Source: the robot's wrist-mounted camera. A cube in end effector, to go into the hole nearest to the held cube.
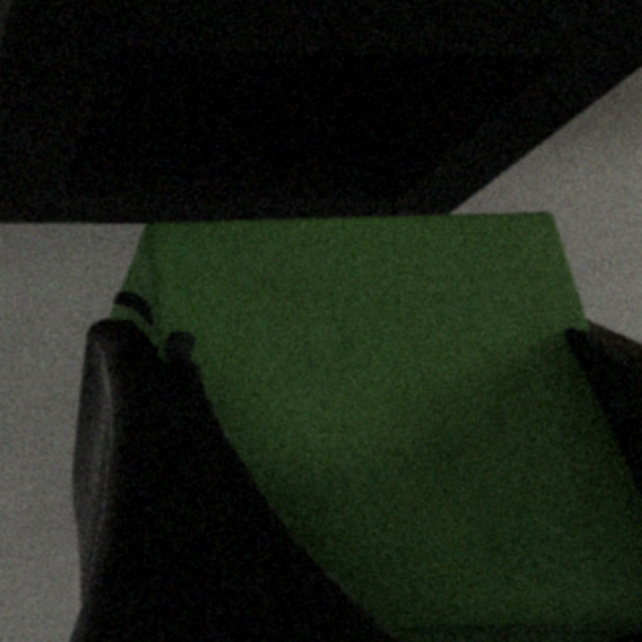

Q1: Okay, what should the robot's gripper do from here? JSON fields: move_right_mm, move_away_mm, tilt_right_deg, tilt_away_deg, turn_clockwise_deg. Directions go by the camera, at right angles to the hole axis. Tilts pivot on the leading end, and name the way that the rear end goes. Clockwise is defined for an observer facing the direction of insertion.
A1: {"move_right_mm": 0.3, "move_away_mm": -0.5, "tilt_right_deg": -6, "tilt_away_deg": 9, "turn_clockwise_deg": -1}
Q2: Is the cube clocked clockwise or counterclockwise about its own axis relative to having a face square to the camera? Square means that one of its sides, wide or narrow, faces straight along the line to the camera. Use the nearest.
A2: Clockwise
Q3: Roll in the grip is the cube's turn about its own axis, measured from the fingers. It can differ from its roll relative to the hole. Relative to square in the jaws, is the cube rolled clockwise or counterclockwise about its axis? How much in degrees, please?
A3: Counterclockwise, 0.3°
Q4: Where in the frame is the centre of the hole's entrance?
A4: (277,135)
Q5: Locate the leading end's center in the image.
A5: (292,297)
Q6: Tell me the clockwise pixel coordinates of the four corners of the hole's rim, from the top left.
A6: (117,51), (567,53), (399,199), (56,197)
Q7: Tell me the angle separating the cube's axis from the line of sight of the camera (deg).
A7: 67.0°
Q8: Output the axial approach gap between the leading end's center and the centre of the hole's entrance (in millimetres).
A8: 16 mm
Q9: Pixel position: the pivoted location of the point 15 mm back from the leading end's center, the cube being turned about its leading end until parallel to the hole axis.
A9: (309,457)
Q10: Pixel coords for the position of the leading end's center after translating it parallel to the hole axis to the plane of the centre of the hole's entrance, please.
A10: (274,137)
